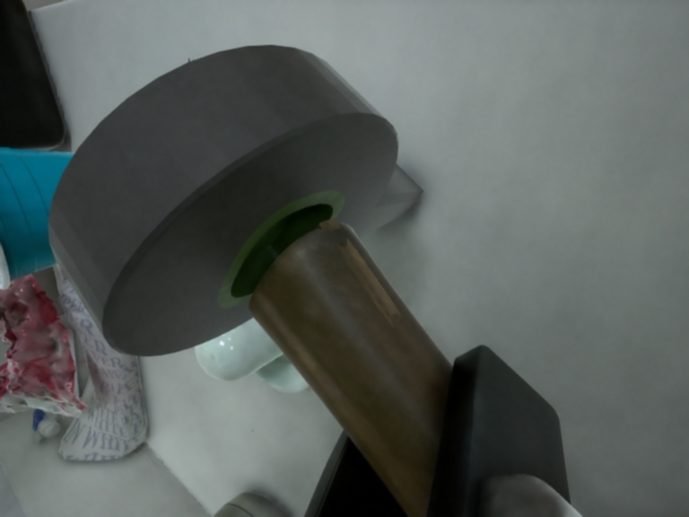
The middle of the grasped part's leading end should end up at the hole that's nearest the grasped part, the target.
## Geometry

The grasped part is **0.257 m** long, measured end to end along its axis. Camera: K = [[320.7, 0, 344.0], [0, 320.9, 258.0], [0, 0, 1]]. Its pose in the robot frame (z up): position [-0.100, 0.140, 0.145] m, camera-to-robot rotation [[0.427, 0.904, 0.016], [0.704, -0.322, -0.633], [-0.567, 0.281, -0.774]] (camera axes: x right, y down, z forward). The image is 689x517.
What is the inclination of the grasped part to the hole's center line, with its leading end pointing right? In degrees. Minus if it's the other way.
1

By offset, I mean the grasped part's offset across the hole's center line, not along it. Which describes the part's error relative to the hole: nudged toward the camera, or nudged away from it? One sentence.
It's nudged toward the camera.

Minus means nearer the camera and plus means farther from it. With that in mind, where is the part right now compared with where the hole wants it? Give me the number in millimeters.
-3 mm

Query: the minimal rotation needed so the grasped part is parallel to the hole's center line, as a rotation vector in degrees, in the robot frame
[0, 1, 1]

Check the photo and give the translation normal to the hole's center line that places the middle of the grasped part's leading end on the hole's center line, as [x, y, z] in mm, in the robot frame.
[0.9, -2.4, -1.6]

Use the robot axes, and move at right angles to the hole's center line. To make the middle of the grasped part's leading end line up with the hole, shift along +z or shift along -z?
-z

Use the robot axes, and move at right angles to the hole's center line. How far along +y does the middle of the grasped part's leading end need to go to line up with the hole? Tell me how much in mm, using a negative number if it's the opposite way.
-2

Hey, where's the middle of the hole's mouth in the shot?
(283, 253)

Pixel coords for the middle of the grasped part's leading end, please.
(295, 263)

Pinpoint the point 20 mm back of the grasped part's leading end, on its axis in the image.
(344, 325)

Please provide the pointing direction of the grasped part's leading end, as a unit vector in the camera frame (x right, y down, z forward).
[-0.63, -0.75, 0.21]

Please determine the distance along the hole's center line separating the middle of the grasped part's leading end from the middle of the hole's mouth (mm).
5

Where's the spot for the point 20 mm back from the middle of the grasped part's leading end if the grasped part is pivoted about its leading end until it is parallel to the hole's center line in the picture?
(345, 324)

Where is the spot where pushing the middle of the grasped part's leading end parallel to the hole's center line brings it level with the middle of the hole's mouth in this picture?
(282, 248)
